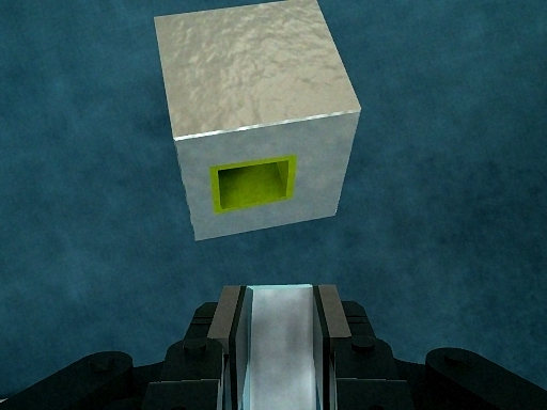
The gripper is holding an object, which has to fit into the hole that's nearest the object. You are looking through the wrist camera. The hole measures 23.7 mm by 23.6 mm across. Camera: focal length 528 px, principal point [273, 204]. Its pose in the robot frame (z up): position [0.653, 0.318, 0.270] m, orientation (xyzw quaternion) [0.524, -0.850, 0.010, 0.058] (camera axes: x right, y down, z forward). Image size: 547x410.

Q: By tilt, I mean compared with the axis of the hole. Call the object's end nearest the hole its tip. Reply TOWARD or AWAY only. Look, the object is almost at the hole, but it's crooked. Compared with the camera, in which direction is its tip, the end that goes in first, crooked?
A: TOWARD
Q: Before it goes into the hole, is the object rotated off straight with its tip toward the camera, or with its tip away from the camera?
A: It's rotated with its tip toward the camera.
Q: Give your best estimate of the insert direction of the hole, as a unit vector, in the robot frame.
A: [0.79, -0.22, -0.57]
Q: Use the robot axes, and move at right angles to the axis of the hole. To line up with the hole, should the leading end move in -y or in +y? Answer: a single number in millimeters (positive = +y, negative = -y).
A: -0.1
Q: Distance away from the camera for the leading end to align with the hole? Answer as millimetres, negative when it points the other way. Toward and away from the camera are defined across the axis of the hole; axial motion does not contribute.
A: -0.3
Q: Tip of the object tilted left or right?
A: Right
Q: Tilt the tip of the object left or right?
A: Left
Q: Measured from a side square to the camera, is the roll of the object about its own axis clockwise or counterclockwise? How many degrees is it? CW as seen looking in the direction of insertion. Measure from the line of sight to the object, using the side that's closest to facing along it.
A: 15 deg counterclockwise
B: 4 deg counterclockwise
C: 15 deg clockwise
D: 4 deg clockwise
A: C
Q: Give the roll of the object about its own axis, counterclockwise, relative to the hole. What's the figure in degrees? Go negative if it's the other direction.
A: -10
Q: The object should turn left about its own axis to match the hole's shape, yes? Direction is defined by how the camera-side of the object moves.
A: Yes
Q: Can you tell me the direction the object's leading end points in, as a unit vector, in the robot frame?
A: [0.88, -0.42, -0.23]
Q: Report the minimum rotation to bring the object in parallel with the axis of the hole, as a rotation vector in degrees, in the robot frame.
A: [11, 19, 8]
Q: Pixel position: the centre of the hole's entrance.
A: [253, 185]
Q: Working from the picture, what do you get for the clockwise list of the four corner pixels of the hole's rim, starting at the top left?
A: [216, 170], [289, 158], [286, 198], [221, 209]
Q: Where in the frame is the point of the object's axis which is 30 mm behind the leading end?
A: [282, 387]
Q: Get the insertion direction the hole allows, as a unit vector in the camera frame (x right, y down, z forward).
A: [-0.22, -0.83, 0.51]
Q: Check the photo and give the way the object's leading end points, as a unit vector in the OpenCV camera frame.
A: [-0.04, -0.98, 0.18]
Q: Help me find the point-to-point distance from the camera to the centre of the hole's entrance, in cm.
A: 17.9 cm
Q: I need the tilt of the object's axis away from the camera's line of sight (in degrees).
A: 88 deg
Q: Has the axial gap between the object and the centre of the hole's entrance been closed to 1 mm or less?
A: No
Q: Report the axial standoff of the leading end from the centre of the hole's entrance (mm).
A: 36.5 mm
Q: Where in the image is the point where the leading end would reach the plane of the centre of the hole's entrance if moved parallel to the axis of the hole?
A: [253, 185]
